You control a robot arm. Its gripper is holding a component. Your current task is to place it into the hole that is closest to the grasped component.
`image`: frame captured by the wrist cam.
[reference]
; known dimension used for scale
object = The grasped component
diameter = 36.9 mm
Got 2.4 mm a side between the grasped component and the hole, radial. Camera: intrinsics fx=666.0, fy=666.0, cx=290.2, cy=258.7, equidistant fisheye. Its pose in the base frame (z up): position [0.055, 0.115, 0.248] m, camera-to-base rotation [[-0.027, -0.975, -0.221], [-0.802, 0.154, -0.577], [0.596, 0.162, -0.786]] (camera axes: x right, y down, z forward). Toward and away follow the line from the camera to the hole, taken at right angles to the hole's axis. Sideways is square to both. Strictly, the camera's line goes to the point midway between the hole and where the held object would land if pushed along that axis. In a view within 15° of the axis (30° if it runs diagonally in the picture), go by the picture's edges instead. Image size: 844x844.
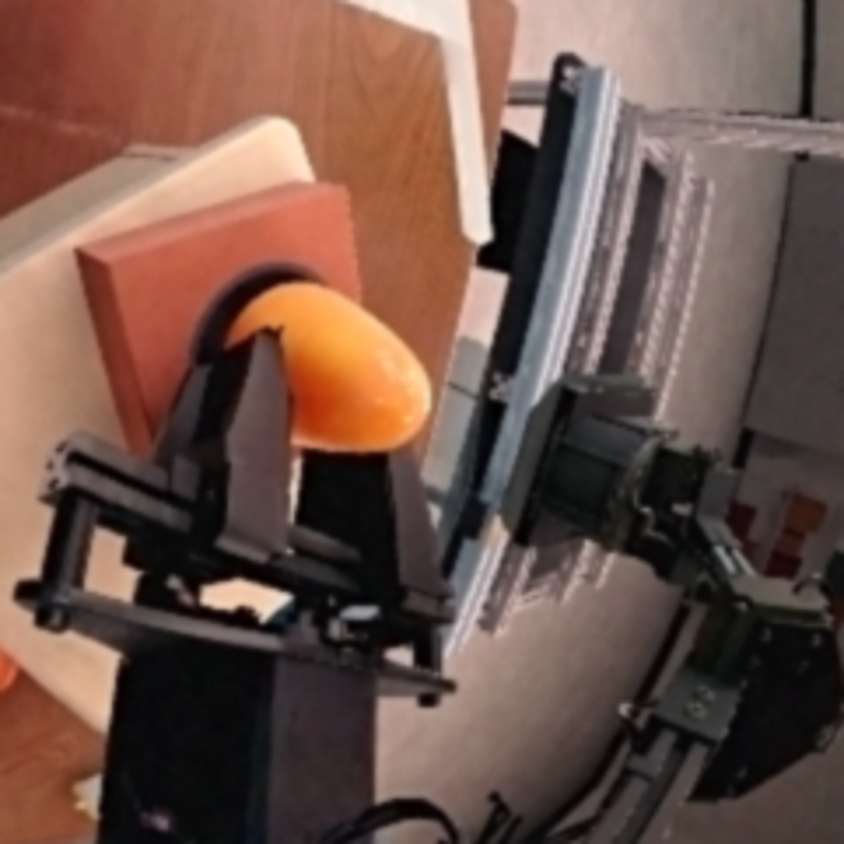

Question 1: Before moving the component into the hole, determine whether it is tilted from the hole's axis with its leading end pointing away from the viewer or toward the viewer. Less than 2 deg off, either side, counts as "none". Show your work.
If it were straight, the component would be seen about 41° from end-on
It's seen about 32° from end-on
Its rear end leans 41 - 32 = 9° toward the viewer, so its leading end points away from the viewer
Answer: away
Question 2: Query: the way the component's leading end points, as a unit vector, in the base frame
[-0.09, -0.13, -0.99]
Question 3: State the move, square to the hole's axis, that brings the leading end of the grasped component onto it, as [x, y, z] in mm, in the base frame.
[-0.5, 1.3, 0.0]
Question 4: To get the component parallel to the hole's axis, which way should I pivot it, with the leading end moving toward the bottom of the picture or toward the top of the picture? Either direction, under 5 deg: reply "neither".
neither
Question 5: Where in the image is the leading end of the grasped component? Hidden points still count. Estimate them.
(291, 359)
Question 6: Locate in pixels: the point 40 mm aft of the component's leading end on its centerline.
(395, 405)
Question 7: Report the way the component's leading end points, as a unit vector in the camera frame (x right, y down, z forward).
[-0.49, -0.09, 0.87]
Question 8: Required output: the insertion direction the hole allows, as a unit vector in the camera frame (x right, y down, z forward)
[-0.60, -0.16, 0.79]
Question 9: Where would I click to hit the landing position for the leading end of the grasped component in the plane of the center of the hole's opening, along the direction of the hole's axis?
(275, 351)
